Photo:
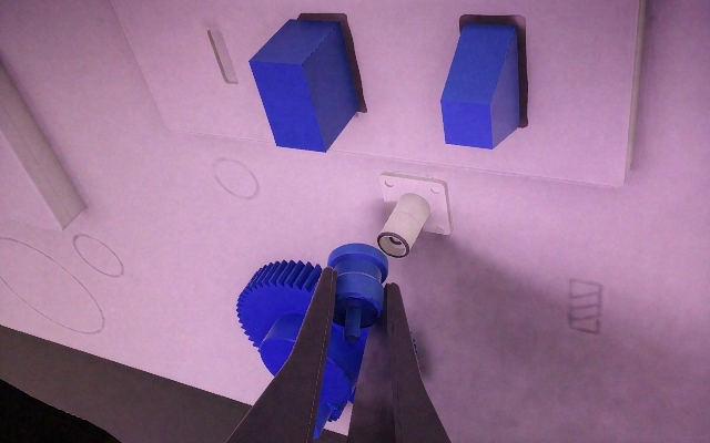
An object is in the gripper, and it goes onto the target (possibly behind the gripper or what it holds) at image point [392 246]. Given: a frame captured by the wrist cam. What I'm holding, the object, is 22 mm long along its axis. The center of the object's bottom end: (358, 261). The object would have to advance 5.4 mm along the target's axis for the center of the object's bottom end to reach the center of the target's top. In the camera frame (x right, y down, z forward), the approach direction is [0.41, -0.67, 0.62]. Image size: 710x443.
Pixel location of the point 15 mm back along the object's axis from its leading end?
(353, 311)

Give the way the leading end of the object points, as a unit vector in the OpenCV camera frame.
[0.07, -0.72, 0.69]

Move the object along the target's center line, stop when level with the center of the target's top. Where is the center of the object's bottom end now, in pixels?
(367, 246)

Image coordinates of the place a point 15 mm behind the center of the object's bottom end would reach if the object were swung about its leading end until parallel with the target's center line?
(331, 307)

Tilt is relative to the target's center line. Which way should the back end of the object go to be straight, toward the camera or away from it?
Away from the camera, by 7°.

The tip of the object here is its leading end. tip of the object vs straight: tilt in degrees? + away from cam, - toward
+7°

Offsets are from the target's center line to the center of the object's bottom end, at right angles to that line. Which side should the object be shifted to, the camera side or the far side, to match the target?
The camera side, 5.0 mm.

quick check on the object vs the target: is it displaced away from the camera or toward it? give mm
away from the camera, 5.0 mm

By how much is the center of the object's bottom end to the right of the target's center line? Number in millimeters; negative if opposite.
-5.3

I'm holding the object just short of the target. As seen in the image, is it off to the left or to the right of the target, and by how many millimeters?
To the left, 5.3 mm

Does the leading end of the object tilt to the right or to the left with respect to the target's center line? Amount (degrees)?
left, 19°

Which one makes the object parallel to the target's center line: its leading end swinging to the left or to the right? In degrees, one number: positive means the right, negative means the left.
19
